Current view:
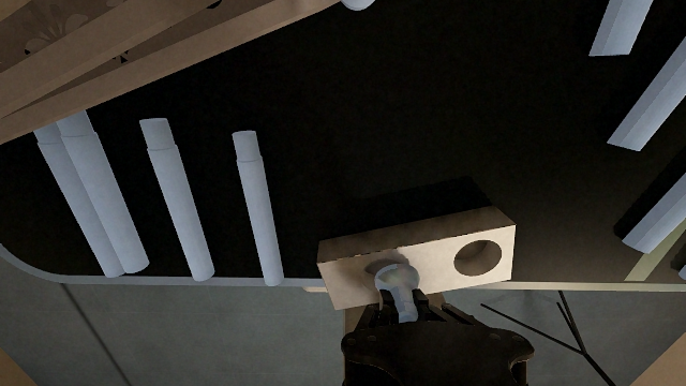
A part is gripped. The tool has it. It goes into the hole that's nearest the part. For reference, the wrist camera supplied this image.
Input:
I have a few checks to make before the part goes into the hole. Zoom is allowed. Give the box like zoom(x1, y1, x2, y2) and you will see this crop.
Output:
zoom(340, 220, 450, 330)
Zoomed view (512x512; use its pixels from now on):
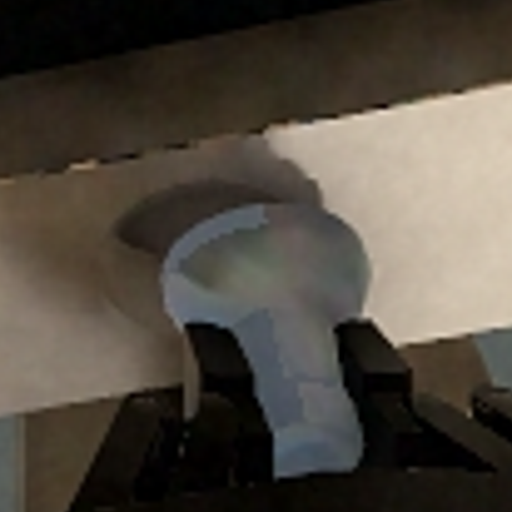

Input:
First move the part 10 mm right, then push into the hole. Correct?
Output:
Not yet. That move goes the wrong way. Swing the part's rear end 8.3° to the near side, pivoting on its leading end. Shift the part 10 mm left. Then push it straight in.

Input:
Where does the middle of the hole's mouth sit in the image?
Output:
(202, 262)

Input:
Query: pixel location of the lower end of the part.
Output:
(263, 269)

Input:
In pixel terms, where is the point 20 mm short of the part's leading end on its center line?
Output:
(288, 378)

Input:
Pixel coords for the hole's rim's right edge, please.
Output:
(307, 240)

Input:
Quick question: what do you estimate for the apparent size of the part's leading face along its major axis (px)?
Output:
205

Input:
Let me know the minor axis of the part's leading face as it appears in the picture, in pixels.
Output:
123

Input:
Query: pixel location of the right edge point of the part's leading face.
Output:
(366, 252)

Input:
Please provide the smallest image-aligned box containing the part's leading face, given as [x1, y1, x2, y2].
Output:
[162, 203, 366, 329]

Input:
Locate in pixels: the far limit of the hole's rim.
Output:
(221, 334)

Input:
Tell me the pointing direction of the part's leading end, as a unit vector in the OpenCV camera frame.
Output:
[-0.02, -0.57, 0.82]

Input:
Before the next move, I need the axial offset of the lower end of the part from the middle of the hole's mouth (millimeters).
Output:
4

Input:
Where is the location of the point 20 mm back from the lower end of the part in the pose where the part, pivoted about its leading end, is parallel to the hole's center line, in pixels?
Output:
(290, 366)

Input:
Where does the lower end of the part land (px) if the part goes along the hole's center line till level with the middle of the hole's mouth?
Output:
(258, 250)
